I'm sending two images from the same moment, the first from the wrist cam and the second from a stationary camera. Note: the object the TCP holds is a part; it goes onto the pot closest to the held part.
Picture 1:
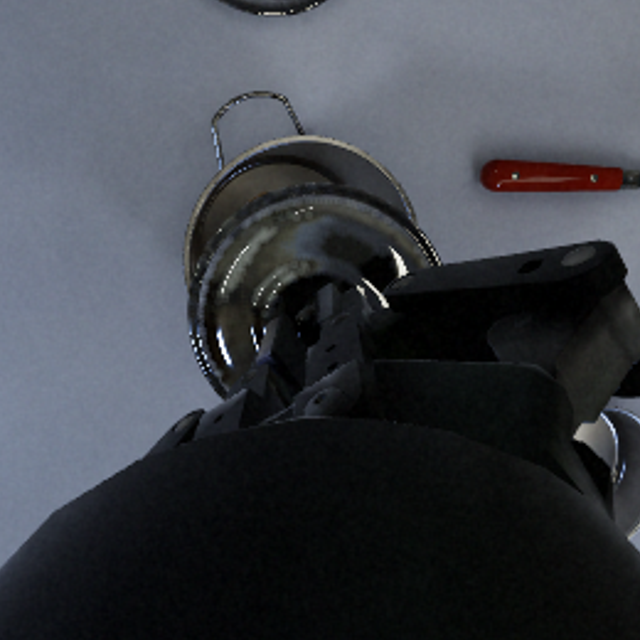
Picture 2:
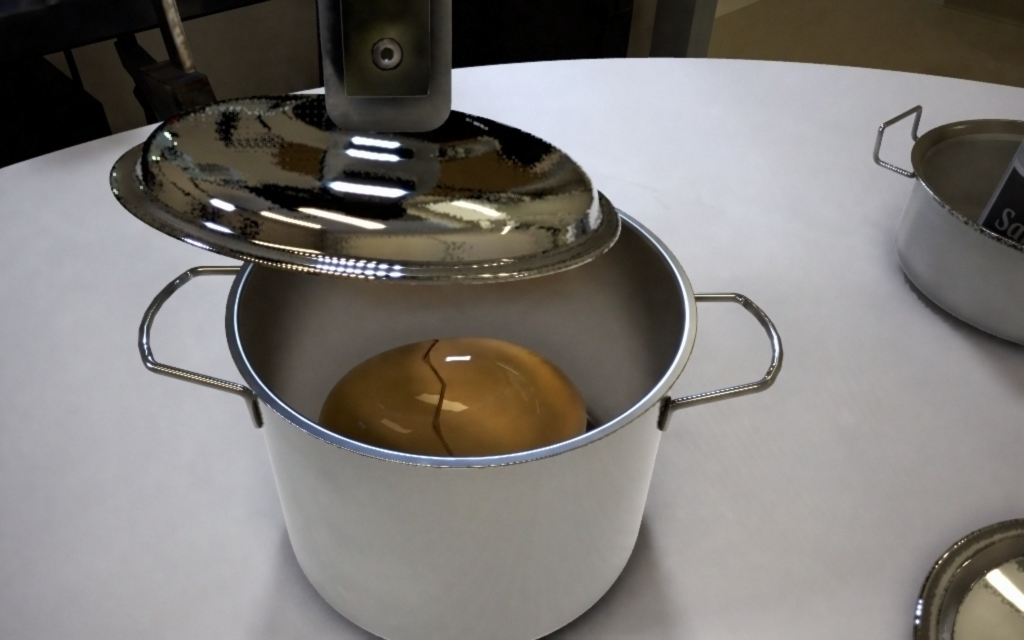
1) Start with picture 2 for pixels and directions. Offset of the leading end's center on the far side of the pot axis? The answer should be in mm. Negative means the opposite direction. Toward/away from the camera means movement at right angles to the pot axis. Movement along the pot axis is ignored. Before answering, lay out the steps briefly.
Picture 2: leading end at (380, 184), pot at (465, 286)
Picture 1: leading end at (319, 316), pot at (309, 259)
Let g be the gap along the axis, d the offset away from picture 2's camera, and s the offset to the right in picture 2
s ≈ -15.9 mm
In picture 2 it looks 20.2 mm out along the axis: 0.79 g + 0.61 d + 0.04 s = 20.2
In picture 1 it looks 15.8 mm across the axis (down is positive): 0.87 d - 0.49 s = 15.8
Solving: g = 19.3 mm, d = 9.2 mm
So: 9.2
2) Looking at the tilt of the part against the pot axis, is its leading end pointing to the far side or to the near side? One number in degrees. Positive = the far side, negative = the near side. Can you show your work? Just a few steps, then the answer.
Leading end at (380, 184)
10 mm back along its center line: (384, 133)
If it were straight, that would be at (376, 138)
The difference has a component of 5.7 px to the far side
At about 2.46 px/mm, that's 5.7 / 2.46 = 2.3 mm
Its back end leans asin(2.3 / 10) = 13° that way, so its leading end points to the near side
So: -13
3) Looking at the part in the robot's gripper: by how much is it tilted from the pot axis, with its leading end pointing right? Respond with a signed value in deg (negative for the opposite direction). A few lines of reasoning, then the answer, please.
Leading end at (380, 184)
10 mm back along its center line: (384, 133)
If it were straight, that would be at (376, 138)
The difference has a component of 7.2 px right
At about 5.32 px/mm, that's 7.2 / 5.32 = 1.4 mm
Its back end leans asin(1.4 / 10) = 8° that way, so its leading end points left
So: -8
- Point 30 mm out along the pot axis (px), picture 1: (327, 270)
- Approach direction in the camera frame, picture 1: [-0.26, -0.14, 0.96]
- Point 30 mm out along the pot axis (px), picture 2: (464, 155)
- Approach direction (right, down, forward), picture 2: [-0.03, 0.77, 0.64]
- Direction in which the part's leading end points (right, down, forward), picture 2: [-0.14, 0.89, 0.43]
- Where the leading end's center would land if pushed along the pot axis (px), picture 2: (387, 263)
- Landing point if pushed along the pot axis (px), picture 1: (309, 306)
